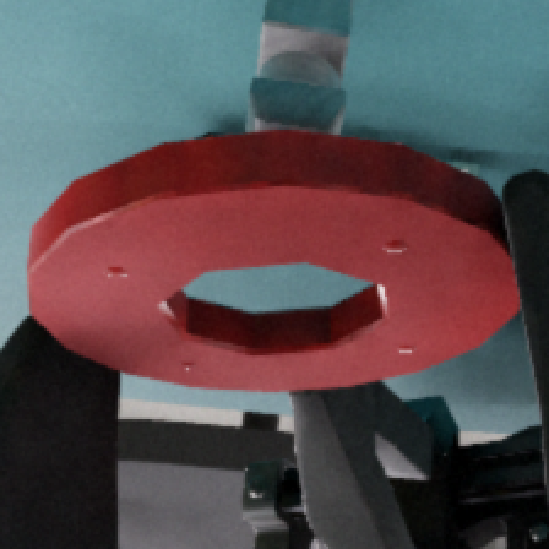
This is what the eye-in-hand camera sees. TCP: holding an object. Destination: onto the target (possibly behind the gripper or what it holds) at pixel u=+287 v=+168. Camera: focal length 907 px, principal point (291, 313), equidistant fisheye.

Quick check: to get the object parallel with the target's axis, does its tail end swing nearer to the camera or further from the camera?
nearer

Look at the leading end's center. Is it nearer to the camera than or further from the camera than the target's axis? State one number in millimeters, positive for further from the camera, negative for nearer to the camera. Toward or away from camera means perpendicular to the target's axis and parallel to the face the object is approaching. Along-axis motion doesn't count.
0

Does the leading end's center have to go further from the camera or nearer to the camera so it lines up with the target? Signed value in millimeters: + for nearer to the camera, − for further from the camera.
0

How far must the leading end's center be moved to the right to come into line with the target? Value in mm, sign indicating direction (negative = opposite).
0

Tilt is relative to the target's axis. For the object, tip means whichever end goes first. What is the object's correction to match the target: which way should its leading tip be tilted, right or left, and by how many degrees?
Right, 7 degrees

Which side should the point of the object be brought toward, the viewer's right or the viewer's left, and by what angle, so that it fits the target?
The viewer's right, 7°
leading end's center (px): (275, 265)
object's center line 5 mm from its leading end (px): (276, 316)
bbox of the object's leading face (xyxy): [32, 123, 517, 352]
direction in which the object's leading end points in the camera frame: [-0.02, -0.92, 0.39]
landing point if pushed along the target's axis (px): (288, 166)
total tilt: 11 degrees
